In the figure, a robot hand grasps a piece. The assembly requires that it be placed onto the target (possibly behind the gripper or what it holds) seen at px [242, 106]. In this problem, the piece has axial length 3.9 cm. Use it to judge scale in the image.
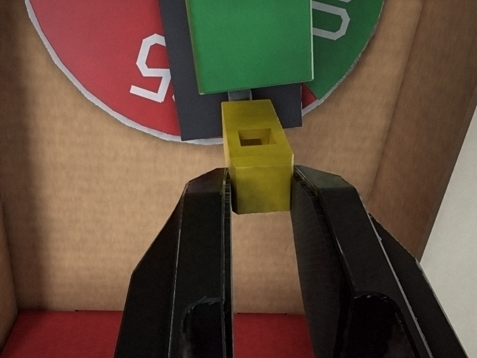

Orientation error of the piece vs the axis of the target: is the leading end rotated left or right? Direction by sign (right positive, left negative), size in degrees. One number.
1
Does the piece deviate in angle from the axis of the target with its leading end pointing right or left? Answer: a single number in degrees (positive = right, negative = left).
1
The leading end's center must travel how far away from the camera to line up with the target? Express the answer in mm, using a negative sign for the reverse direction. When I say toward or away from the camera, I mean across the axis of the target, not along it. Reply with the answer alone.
-4.6
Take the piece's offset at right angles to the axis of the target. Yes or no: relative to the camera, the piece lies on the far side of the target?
Yes
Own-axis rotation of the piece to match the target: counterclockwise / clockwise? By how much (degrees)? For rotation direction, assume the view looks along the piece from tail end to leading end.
Counterclockwise, 3°
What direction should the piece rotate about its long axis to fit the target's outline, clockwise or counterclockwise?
Counterclockwise
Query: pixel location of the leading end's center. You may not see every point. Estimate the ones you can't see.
(246, 123)
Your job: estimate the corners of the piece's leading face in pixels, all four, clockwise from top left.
(221, 101), (270, 98), (270, 143), (223, 146)
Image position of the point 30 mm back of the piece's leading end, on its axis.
(258, 171)
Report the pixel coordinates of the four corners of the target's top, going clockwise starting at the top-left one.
(231, 97), (251, 95), (252, 114), (233, 116)
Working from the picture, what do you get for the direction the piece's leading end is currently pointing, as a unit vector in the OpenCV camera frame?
[-0.08, -0.48, 0.87]
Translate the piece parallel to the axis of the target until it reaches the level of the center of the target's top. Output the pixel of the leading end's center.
(245, 120)
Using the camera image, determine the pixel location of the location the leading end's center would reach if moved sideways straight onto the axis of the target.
(242, 108)
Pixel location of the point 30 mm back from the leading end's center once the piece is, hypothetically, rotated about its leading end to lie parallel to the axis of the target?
(259, 170)
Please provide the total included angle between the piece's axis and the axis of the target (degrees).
1°
